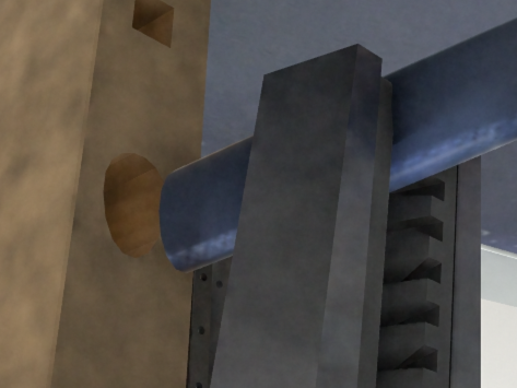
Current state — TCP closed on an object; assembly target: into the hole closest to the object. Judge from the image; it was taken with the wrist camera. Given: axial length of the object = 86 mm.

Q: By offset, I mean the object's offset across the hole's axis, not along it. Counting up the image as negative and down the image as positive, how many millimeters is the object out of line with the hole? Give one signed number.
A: +4 mm

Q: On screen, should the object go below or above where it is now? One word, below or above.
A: above

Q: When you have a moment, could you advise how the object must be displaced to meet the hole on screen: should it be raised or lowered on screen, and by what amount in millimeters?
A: Raised, 4 mm

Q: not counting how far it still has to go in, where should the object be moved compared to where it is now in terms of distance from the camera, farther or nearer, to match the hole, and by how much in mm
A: farther, 5 mm

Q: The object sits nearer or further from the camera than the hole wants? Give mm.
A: Nearer, 5 mm.
